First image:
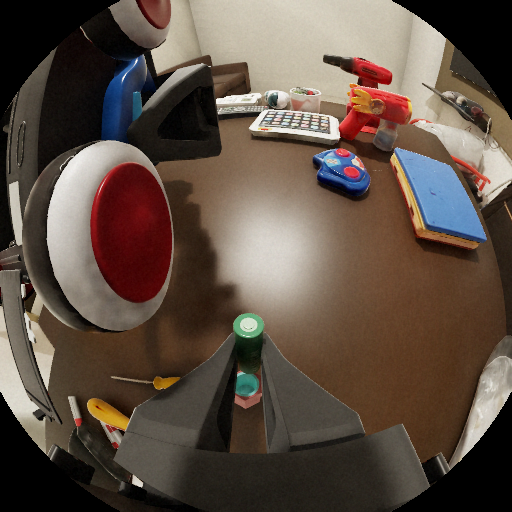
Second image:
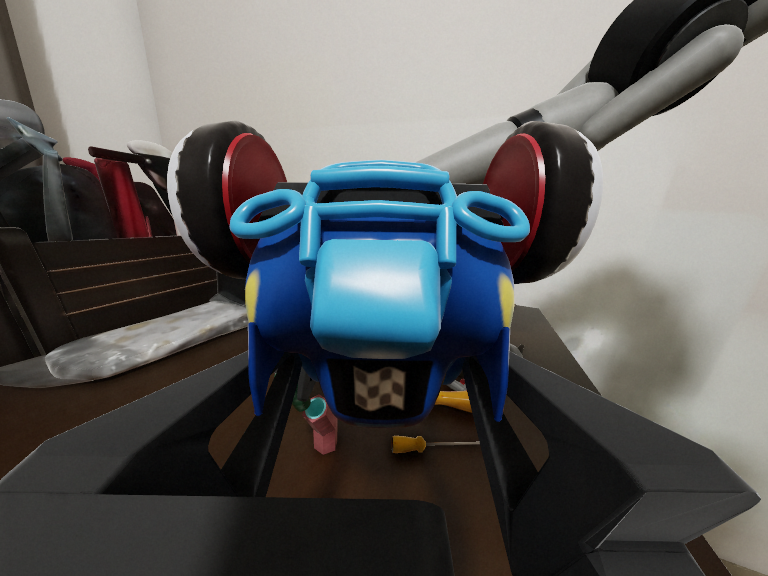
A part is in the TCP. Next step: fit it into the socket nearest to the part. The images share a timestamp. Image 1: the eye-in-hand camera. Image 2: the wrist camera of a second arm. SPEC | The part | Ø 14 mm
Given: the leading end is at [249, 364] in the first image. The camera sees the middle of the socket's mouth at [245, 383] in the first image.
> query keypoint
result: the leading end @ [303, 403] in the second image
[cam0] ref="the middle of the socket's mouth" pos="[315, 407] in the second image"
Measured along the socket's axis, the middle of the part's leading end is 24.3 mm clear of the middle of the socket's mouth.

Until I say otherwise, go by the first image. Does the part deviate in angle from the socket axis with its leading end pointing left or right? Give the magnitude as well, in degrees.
right, 0.9°

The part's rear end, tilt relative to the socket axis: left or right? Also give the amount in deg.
left, 0.9°

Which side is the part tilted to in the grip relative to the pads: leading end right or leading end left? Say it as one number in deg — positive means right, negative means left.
+0.1

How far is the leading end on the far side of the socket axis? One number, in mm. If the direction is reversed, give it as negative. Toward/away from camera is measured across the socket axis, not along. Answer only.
+6

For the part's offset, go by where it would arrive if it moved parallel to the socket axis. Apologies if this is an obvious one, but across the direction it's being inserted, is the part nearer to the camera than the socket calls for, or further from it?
further
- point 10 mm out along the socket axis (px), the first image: [245, 380]
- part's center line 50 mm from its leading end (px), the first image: [248, 323]
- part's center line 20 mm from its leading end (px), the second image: [295, 393]
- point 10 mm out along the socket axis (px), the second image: [312, 403]
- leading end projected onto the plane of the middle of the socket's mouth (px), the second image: [311, 414]
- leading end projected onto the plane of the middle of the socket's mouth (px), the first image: [249, 376]
